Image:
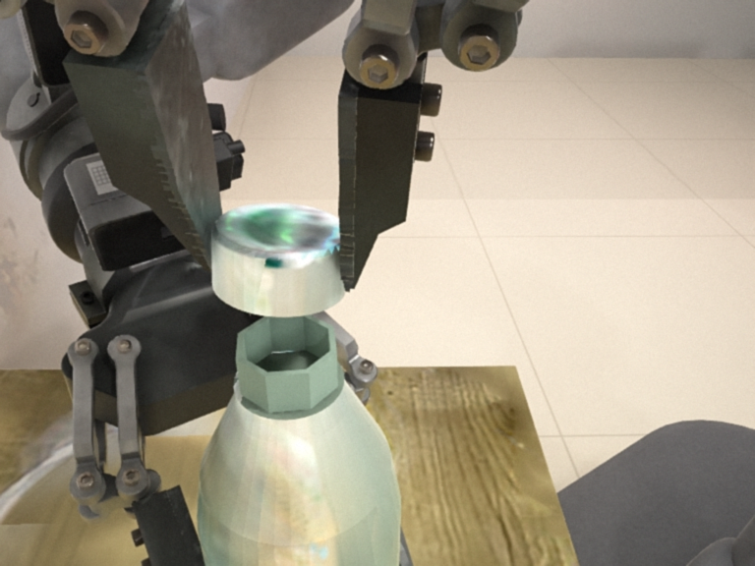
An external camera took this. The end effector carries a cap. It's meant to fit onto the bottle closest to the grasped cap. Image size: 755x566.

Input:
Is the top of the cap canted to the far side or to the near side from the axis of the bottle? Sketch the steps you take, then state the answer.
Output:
If it were straight, the cap would be seen about 56° from end-on
It's seen about 63° from end-on
Its top leans 63 - 56 = 7° to the far side, so its leading end points to the near side
Answer: Far side
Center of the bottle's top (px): (286, 342)
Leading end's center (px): (280, 285)
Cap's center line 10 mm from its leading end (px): (282, 245)
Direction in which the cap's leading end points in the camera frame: [-0.10, 0.89, 0.45]
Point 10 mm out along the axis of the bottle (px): (283, 308)
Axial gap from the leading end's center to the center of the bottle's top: 16.0 mm
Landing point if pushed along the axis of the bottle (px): (285, 340)
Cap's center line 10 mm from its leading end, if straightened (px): (277, 247)
